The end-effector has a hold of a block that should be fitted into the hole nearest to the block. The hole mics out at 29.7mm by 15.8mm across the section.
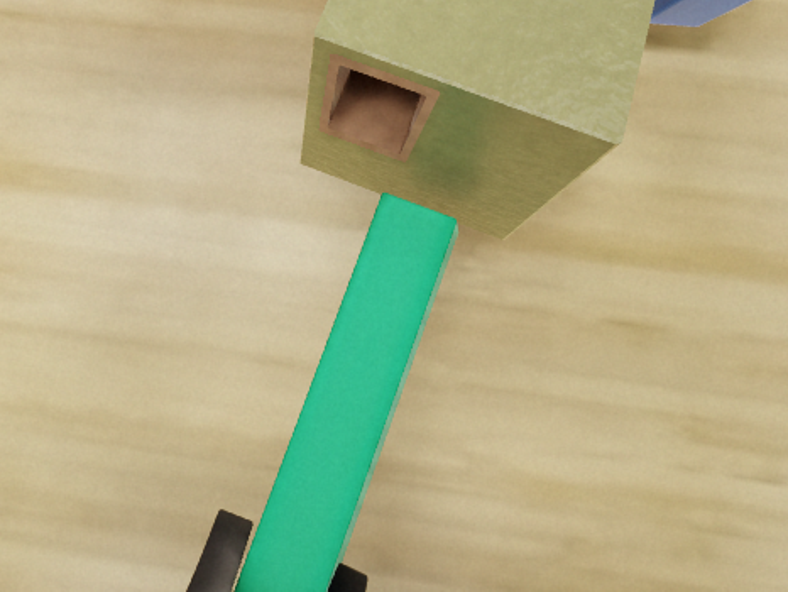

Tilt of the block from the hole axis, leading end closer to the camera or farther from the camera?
closer

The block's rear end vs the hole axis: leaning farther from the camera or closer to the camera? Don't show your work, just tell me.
farther

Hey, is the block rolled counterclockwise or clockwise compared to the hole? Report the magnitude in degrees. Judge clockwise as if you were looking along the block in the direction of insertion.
10° counterclockwise

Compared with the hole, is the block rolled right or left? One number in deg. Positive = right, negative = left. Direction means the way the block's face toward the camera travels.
-10

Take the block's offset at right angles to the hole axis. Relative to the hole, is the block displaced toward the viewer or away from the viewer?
Away from the viewer

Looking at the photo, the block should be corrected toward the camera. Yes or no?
Yes

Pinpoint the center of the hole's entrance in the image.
(372, 113)

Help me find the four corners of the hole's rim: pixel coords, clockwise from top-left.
(339, 64), (427, 96), (400, 154), (327, 127)

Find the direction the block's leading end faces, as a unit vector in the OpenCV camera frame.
[0.36, -0.92, 0.15]

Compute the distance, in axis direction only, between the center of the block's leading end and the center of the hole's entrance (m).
0.008

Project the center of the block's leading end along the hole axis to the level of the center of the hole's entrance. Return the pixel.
(435, 176)
